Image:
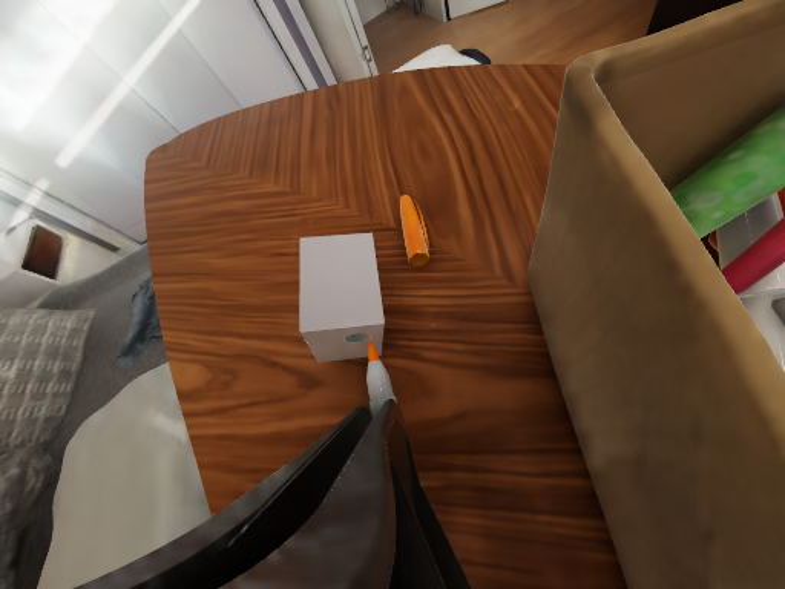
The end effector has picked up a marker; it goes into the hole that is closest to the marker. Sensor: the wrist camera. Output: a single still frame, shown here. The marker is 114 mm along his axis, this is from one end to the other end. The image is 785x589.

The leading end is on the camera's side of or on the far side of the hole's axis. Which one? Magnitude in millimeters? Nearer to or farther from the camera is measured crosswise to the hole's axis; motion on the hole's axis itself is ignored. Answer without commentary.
4 mm to the camera's side
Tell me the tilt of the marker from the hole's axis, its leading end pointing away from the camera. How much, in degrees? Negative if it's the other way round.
-13.5
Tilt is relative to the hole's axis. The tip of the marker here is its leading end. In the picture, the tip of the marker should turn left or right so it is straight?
right
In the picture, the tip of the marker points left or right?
left
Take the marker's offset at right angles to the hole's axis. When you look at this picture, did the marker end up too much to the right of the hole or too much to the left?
right
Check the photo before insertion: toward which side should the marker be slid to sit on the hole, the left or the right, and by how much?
The left, 5 mm
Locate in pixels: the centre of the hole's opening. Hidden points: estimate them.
(357, 338)
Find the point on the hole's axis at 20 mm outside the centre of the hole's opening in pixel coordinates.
(361, 381)
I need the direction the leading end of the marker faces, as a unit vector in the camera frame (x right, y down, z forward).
[-0.22, -0.95, 0.22]
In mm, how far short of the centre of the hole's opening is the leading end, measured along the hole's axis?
3 mm
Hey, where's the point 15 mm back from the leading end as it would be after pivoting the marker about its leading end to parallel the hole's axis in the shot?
(373, 373)
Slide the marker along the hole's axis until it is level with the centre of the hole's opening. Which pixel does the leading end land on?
(369, 333)
